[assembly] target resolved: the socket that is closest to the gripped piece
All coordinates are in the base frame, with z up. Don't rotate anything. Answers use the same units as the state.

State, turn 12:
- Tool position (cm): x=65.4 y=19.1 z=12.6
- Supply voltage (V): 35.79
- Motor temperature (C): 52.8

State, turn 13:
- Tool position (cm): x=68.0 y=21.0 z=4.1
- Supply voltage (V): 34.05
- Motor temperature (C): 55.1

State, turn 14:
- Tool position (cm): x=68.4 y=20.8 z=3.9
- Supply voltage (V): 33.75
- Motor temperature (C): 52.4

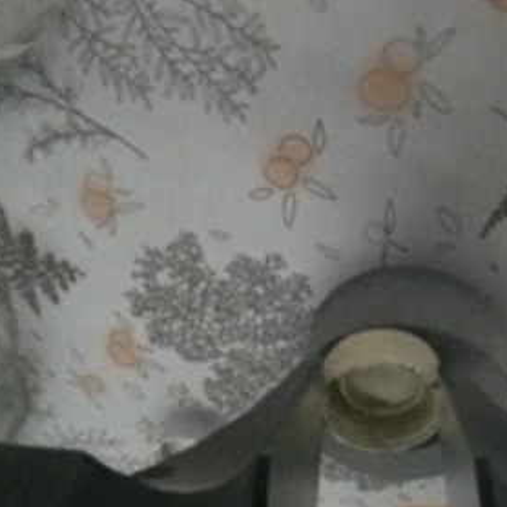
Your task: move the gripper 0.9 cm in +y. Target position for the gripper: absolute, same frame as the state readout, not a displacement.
x=68.4 y=21.7 z=3.9

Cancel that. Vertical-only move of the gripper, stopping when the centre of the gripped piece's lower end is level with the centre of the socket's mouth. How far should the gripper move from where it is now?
x=0.0 y=0.0 z=-0.5

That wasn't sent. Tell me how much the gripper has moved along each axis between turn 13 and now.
x=0.4 y=-0.2 z=-0.2
